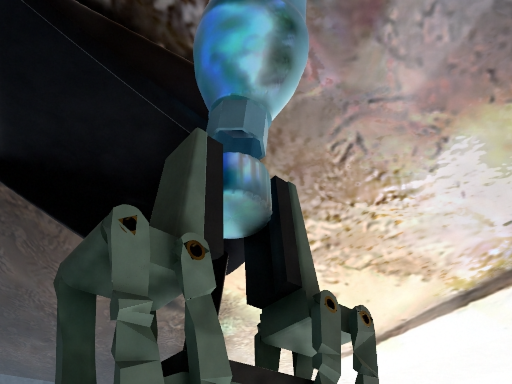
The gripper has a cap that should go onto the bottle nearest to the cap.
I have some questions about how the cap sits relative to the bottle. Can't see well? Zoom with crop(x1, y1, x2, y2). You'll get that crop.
crop(140, 90, 300, 250)
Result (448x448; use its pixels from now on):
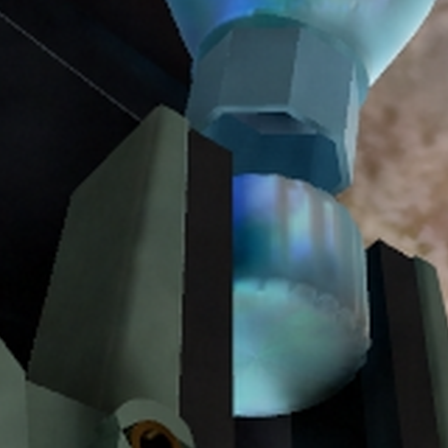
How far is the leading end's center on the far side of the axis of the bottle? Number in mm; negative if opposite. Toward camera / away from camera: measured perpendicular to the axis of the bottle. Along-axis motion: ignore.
+4
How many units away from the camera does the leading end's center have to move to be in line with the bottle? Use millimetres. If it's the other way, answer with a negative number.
-4
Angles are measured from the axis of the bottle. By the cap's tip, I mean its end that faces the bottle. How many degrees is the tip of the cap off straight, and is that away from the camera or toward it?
6°, away from the camera
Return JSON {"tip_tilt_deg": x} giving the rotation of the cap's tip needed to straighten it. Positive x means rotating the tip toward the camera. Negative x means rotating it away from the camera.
{"tip_tilt_deg": 6}
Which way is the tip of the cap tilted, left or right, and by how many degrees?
Left, 7 degrees
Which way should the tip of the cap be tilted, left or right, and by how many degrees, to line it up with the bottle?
Right, 7 degrees
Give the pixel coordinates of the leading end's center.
(255, 249)
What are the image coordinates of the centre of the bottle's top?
(266, 163)
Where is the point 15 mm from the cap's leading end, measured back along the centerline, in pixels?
(255, 329)
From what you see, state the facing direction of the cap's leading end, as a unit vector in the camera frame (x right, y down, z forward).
[-0.04, -0.76, 0.64]
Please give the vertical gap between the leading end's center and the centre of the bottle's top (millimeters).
13 mm
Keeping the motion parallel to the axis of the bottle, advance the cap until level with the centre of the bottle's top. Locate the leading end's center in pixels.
(266, 181)
